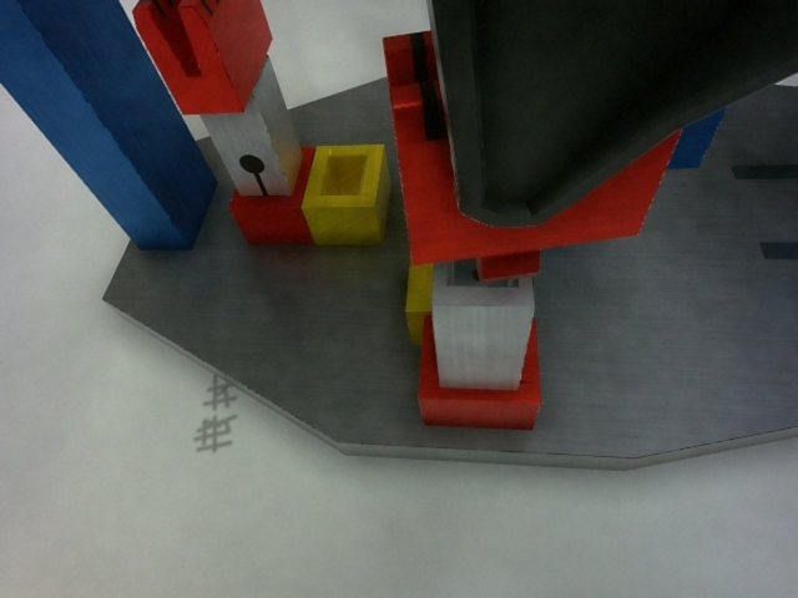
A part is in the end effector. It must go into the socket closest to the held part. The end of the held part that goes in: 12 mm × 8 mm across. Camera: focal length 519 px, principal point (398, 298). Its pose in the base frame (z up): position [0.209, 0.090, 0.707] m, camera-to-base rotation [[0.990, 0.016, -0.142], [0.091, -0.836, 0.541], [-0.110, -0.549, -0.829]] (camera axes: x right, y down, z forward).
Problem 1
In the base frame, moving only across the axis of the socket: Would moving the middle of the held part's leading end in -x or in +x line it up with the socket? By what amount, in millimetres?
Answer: -x, 5.0 mm
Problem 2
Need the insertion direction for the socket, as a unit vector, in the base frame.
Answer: [0.00, 0.00, -1.00]
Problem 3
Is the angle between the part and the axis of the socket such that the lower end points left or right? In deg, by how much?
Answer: 0 degrees
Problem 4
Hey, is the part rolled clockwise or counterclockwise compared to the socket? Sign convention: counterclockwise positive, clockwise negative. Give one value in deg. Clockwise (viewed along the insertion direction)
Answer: 11
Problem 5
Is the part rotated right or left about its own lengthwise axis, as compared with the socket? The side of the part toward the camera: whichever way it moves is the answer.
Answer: Right
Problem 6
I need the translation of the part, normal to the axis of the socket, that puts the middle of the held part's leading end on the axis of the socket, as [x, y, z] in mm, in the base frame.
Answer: [-5.0, 2.3, 0.0]
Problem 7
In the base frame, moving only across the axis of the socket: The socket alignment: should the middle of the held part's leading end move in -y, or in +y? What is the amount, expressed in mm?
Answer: +y, 2.3 mm
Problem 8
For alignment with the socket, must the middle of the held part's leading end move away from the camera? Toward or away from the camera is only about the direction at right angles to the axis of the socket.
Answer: Yes
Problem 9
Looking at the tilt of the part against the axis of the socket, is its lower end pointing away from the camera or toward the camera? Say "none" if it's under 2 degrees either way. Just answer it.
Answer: none
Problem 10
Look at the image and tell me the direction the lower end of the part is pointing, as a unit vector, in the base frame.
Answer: [-0.01, -0.01, -1.00]
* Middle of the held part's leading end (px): (505, 272)
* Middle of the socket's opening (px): (482, 265)
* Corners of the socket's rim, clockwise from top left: (450, 247), (514, 247), (516, 285), (448, 284)
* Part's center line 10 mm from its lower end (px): (508, 243)
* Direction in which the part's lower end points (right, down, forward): [0.10, 0.56, 0.82]
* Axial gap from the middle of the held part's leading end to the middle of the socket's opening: 0.6 mm
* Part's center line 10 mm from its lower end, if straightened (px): (508, 243)
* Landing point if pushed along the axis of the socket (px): (505, 274)
